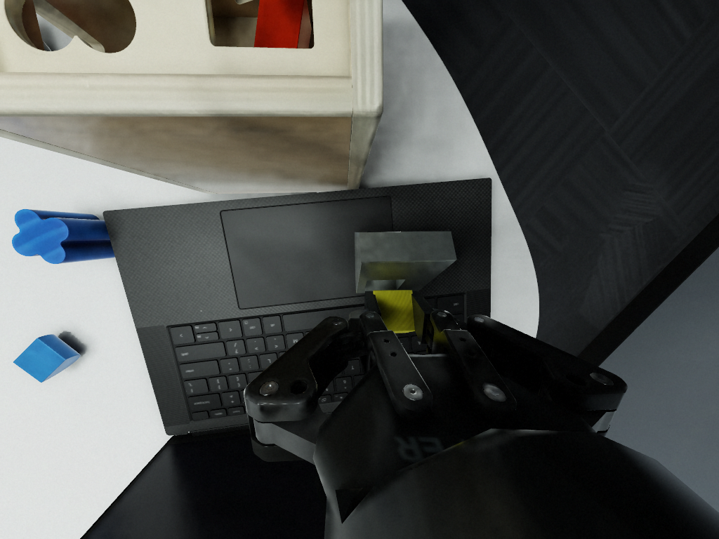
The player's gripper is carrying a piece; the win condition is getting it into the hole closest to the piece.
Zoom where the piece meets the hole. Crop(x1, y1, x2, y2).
crop(340, 250, 450, 360)
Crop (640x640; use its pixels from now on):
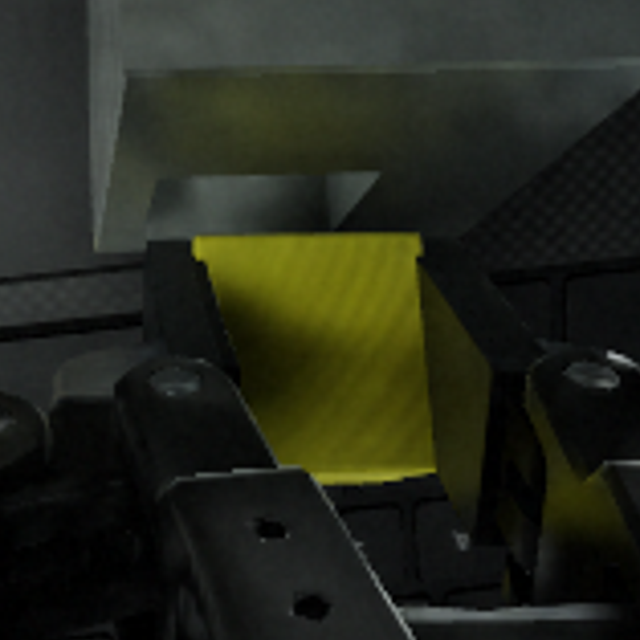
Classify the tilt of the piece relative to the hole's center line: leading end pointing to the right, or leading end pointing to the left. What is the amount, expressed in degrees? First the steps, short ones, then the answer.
Leading end at (287, 257)
20 mm back along its center line: (296, 407)
If it were straight, that would be at (301, 406)
The difference has a component of 4.7 px to the left
At about 7.64 px/mm, that's 4.7 / 7.64 = 0.6 mm
Its tail end leans asin(0.6 / 20) = 2° that way, so its leading end points to the right
Final answer: 2° right
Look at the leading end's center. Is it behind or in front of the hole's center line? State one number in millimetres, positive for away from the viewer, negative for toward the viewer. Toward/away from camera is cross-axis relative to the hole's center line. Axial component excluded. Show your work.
Leading end at (287, 257), hole at (252, 207)
Gap along the axis ≈ 8.8 mm
Pushed straight in, it lands at (281, 195)
Its miss has a component of 9.7 px toward the viewer
Scale that way ≈ 1.89 px/mm
Offset = 9.7 / 1.89 = 5.1 mm
Final answer: -5.1
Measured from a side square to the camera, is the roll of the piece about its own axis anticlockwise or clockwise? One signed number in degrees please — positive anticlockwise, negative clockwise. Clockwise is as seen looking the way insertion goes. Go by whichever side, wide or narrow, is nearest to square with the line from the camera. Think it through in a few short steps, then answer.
Across its leading end, its midline runs from (181, 258) to (392, 256)
Square to the camera, that would run from (181, 262) to (395, 252)
So it's rolled about 11° clockwise
Final answer: -11
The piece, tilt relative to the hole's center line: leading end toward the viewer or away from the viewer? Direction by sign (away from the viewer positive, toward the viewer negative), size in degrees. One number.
-1
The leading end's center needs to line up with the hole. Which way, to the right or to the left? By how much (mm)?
4.3 mm left
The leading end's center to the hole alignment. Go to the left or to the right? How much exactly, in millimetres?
4.3 mm left
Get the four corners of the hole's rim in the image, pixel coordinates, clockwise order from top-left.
(157, 178), (383, 171), (331, 232), (139, 238)
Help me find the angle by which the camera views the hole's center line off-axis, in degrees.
75
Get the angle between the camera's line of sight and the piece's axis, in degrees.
78
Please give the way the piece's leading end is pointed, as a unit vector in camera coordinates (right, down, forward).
[-0.02, -0.95, 0.31]
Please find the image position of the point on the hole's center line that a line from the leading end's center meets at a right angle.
(257, 268)
